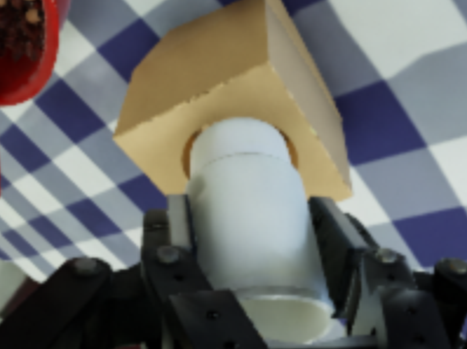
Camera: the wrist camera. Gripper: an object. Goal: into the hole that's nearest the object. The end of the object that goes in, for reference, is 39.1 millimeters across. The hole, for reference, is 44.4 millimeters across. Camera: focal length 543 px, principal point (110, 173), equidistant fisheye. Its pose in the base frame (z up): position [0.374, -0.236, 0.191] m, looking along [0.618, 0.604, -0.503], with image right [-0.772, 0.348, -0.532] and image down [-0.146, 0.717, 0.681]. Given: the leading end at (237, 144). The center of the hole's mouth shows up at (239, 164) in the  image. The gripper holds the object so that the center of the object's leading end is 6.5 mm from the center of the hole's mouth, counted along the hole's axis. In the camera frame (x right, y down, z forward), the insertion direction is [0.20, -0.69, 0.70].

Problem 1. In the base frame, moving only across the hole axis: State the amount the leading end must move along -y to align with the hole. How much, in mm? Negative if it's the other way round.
-15.0

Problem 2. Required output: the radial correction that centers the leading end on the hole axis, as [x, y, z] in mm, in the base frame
[2.1, 15.0, 0.9]

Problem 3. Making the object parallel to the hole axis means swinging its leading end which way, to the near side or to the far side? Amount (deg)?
8° to the far side

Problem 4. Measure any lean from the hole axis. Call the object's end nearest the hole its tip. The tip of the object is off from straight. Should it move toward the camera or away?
away

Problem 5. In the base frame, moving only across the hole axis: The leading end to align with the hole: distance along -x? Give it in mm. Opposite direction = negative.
-2.1

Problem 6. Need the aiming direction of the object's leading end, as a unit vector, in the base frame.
[0.46, -0.16, -0.87]

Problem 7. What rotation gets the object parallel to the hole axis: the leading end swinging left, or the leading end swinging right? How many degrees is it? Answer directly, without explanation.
8° right

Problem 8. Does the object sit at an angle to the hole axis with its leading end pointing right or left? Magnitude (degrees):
8° left

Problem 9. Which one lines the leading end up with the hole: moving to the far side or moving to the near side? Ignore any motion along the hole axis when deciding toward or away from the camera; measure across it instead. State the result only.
Far side

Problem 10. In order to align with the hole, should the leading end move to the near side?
No
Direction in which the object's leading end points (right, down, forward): [0.06, -0.78, 0.63]
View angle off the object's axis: 48°
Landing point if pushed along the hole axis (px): (237, 132)
